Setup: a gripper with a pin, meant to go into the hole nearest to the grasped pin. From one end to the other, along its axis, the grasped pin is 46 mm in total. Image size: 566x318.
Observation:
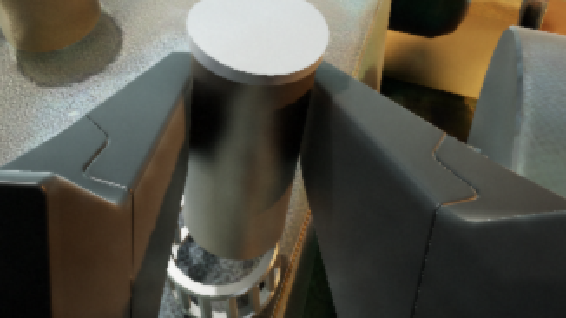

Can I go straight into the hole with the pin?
Not yet. Swing the pin's rear end 9 deg to the left and 5 deg toward the viewer, pivoting on its bottom. Move the pin 3.9 mm to the left and 0.5 mm away from the viewer. Then push it straight in.

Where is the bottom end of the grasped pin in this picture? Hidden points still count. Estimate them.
(233, 214)

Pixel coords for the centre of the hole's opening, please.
(217, 234)

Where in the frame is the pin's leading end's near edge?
(242, 262)

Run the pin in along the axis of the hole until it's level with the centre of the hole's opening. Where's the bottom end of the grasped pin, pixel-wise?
(236, 234)

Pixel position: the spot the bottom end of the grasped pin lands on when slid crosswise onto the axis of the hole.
(213, 214)

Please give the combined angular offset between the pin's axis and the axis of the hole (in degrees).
10
